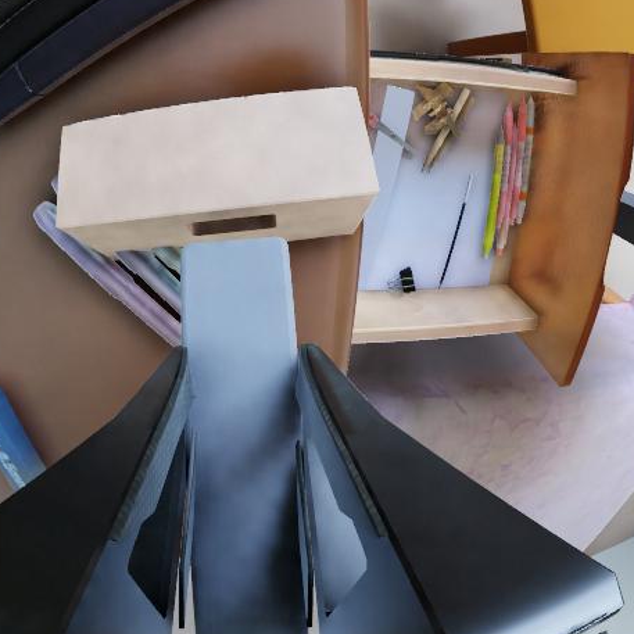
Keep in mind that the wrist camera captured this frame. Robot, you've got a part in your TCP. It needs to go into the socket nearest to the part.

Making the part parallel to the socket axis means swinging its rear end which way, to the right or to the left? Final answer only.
Right
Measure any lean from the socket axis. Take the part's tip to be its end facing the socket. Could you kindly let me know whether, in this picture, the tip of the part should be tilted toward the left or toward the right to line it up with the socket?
The tip should be tilted toward the left.
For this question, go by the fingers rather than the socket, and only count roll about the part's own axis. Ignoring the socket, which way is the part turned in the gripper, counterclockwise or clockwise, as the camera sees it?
It's turned counterclockwise in the gripper.
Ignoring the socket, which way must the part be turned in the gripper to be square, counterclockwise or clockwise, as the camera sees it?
It must be turned clockwise in the gripper.
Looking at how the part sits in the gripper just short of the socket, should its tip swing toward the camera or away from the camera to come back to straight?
Its tip should swing 6° toward the camera.
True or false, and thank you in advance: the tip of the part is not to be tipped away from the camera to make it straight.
True
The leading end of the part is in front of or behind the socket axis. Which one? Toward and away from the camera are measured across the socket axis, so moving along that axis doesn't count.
In front
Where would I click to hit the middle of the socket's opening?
[232, 225]
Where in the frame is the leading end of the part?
[235, 247]
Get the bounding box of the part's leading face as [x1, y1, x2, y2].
[179, 233, 286, 259]
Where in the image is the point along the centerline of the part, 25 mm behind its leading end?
[240, 347]
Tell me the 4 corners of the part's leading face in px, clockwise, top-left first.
[179, 242], [286, 233], [285, 252], [190, 259]
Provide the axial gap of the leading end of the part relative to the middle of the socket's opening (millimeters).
11
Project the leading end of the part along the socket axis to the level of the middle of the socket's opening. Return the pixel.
[231, 205]
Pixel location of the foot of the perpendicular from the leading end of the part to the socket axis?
[235, 262]
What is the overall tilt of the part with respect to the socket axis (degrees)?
6
